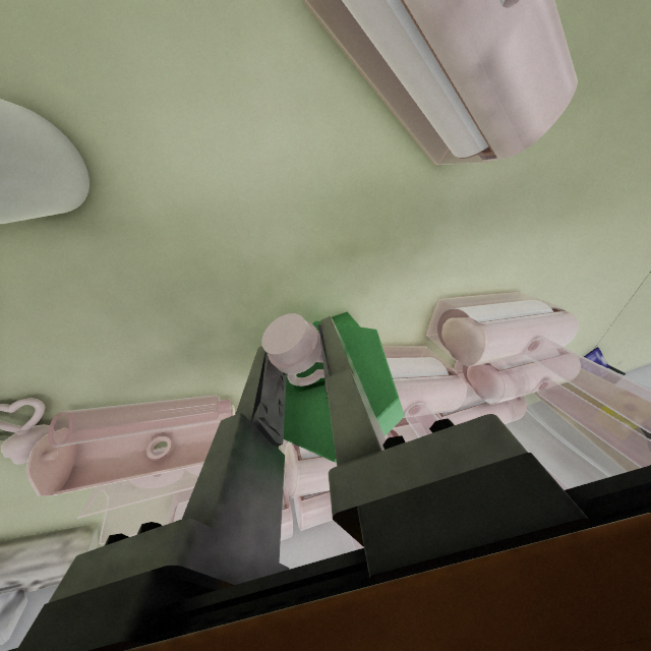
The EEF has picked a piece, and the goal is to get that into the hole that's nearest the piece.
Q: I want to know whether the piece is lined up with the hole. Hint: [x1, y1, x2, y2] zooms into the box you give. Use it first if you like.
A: [260, 280, 390, 410]
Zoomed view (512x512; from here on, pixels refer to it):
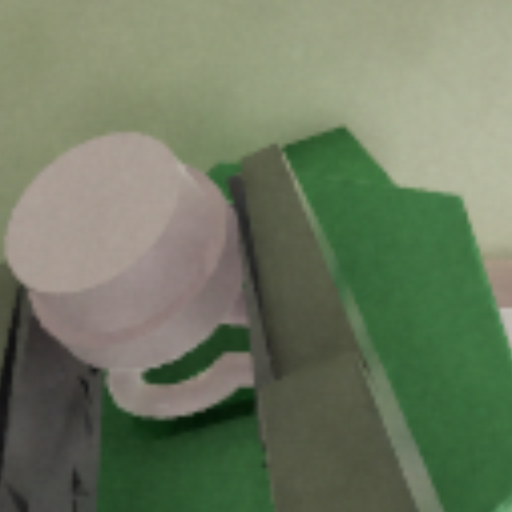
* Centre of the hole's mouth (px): [248, 385]
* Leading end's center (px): [248, 388]
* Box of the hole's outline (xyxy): [128, 330, 375, 439]
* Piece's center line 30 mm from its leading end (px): [136, 261]
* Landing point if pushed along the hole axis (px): [255, 396]
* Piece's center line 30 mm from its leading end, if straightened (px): [144, 277]
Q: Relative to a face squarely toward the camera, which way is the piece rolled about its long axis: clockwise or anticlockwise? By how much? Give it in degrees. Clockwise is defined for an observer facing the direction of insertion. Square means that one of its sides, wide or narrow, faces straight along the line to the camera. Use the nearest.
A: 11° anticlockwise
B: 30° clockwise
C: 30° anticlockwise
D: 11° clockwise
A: B
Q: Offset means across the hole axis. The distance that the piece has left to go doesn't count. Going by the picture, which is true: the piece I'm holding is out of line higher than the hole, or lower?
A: lower
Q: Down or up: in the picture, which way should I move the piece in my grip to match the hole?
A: up
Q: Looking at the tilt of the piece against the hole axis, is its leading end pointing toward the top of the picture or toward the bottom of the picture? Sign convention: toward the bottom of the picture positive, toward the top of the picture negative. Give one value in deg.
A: 4
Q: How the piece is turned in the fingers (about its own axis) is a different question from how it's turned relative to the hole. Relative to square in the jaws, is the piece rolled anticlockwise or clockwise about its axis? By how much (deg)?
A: Clockwise, 6°
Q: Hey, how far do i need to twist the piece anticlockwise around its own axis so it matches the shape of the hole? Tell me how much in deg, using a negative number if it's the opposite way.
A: 0
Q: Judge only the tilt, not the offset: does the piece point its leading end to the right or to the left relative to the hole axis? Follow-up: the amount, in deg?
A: Right, 2°
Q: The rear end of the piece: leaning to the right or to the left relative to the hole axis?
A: Left
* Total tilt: 5°
